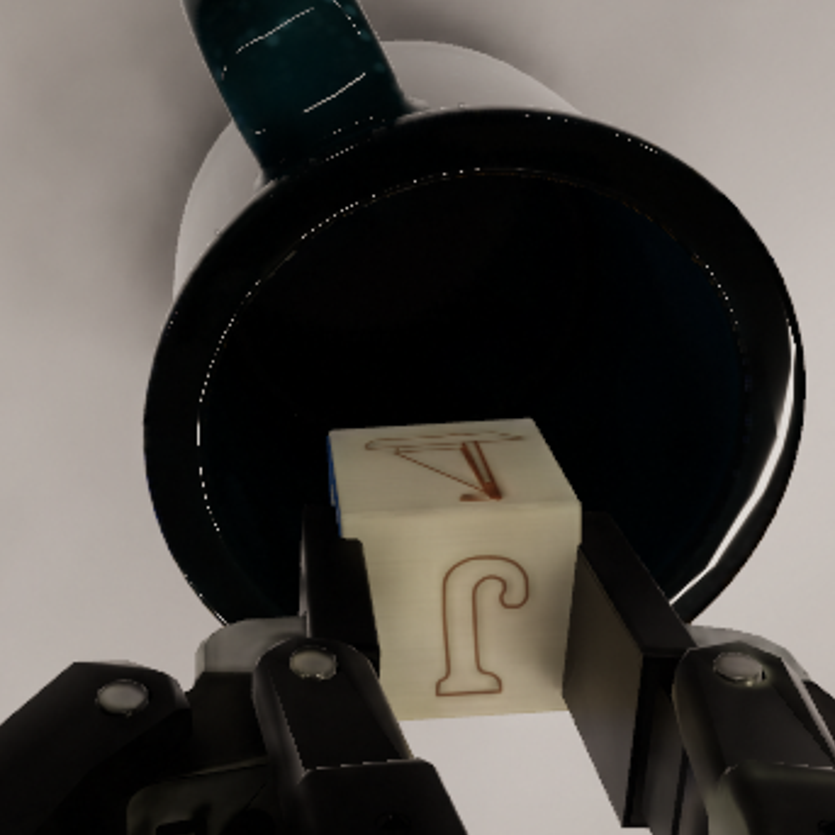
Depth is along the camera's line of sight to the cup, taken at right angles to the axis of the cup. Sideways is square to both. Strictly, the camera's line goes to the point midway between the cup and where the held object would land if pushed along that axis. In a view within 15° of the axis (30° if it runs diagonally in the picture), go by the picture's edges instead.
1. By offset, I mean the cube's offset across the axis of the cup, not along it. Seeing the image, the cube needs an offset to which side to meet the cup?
The right
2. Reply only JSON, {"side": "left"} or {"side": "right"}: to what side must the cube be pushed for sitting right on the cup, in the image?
{"side": "right"}
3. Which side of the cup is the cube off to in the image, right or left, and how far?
Left, 10.4 mm
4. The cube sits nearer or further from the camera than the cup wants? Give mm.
Further, 1.6 mm.
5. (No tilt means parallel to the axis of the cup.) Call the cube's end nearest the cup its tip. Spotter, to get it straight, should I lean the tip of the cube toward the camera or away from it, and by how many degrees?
Toward the camera, 5°
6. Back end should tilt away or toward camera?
away
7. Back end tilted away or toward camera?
toward
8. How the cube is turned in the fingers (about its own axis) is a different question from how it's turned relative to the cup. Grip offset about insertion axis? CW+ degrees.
-5°
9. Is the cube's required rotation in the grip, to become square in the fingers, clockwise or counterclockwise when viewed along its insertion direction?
Clockwise
